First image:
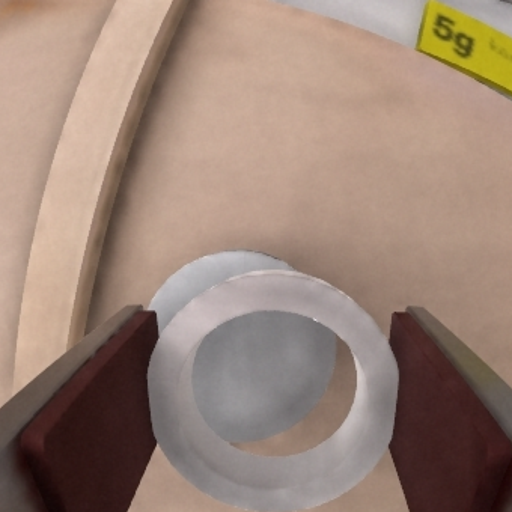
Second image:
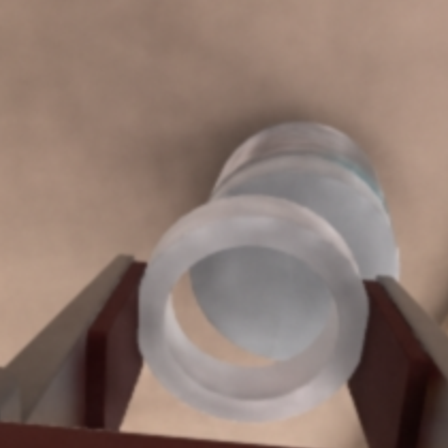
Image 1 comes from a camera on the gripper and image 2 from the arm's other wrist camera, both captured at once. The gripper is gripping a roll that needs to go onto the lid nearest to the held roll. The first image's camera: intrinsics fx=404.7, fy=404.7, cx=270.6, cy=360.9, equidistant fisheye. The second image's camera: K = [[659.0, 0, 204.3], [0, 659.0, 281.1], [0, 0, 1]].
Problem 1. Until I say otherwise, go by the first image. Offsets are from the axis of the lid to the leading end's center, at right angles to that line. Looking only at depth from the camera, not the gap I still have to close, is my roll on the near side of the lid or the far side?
It's on the far side.
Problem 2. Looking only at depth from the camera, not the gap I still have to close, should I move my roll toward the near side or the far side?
Toward the near side.
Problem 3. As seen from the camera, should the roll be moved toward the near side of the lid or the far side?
near
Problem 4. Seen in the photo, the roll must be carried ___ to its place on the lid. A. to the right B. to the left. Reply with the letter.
B
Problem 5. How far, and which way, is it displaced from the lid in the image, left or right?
8 mm right
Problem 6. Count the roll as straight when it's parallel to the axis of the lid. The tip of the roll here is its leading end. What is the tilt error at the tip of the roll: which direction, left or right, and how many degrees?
Right, 4°
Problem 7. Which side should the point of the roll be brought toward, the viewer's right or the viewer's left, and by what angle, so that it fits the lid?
The viewer's left, 4°
